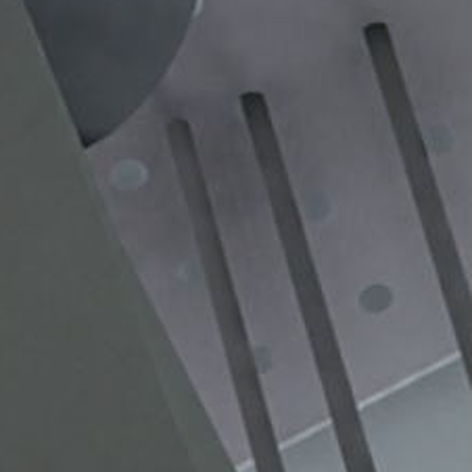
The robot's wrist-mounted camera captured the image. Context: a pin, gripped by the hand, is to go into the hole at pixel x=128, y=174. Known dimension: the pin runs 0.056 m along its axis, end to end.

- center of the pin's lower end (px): (175, 122)
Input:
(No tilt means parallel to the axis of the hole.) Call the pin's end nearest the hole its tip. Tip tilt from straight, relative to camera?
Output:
7° toward the camera.
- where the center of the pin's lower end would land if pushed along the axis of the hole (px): (174, 117)
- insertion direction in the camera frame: [-0.14, -0.64, 0.75]
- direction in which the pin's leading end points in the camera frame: [-0.20, -0.72, 0.67]
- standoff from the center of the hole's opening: 0.6 mm
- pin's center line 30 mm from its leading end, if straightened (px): (231, 389)
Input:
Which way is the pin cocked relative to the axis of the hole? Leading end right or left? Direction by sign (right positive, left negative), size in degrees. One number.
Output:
-2
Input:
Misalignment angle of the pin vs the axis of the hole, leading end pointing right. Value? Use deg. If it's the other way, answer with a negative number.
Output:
-2
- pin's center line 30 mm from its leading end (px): (258, 427)
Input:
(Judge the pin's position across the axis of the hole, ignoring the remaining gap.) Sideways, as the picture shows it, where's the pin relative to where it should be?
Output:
Too far right
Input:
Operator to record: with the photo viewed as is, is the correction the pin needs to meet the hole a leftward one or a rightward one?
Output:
Leftward
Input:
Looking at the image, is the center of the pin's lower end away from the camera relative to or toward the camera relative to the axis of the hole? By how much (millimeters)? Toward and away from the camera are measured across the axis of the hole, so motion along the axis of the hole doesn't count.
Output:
toward, 4.0 mm
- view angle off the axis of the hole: 34°
